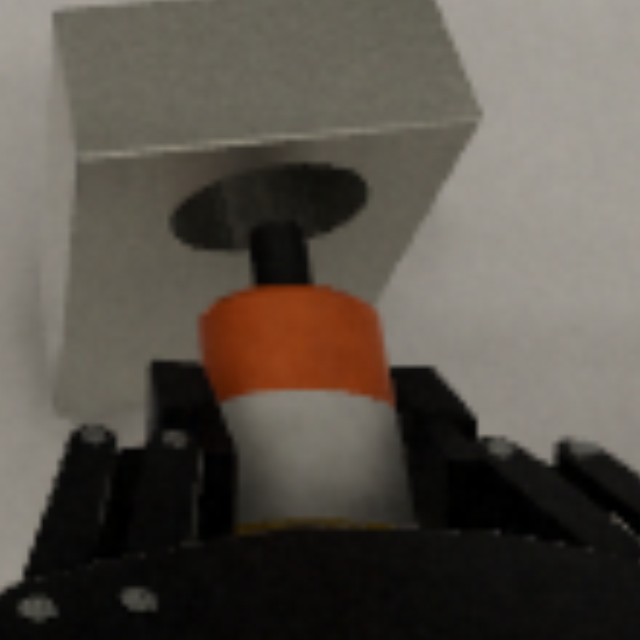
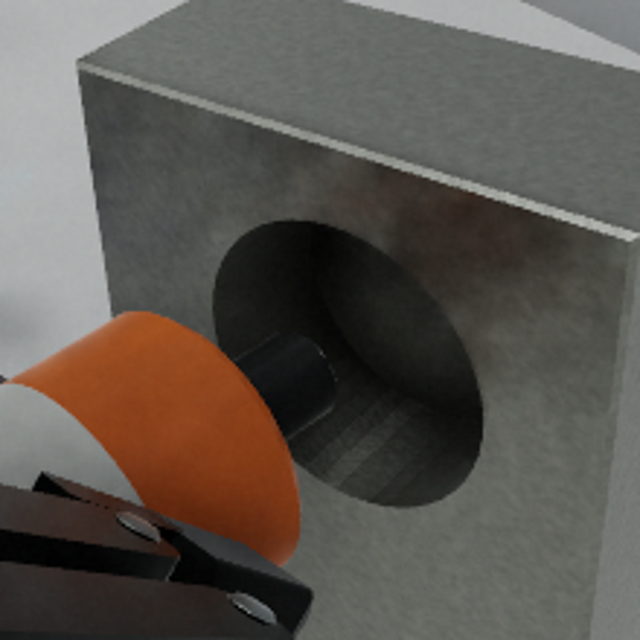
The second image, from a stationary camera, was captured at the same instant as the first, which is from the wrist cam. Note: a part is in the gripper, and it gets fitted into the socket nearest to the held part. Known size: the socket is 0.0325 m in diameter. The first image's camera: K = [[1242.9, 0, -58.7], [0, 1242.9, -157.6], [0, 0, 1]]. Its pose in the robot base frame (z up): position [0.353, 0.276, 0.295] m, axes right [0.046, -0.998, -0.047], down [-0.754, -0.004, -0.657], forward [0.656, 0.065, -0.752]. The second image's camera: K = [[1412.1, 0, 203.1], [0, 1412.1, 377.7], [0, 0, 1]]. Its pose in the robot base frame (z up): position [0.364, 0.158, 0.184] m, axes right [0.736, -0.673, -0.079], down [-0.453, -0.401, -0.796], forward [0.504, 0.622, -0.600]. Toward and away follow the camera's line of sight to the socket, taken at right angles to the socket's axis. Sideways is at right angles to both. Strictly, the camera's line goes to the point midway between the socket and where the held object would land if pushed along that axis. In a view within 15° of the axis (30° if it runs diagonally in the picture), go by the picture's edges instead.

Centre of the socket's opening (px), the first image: (269, 210)
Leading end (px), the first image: (276, 230)
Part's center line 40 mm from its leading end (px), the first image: (311, 509)
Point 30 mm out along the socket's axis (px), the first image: (321, 402)
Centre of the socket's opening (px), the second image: (339, 369)
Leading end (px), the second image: (306, 369)
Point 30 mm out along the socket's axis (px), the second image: (134, 542)
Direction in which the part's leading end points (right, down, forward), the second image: [0.74, -0.47, 0.49]
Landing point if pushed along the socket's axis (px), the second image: (335, 345)
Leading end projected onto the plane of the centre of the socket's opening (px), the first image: (268, 203)

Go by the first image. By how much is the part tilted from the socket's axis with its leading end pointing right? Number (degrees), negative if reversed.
8

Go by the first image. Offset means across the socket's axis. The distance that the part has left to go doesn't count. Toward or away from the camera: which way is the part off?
Toward the camera

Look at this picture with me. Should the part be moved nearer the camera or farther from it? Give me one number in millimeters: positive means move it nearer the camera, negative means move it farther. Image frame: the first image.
-2.7 mm
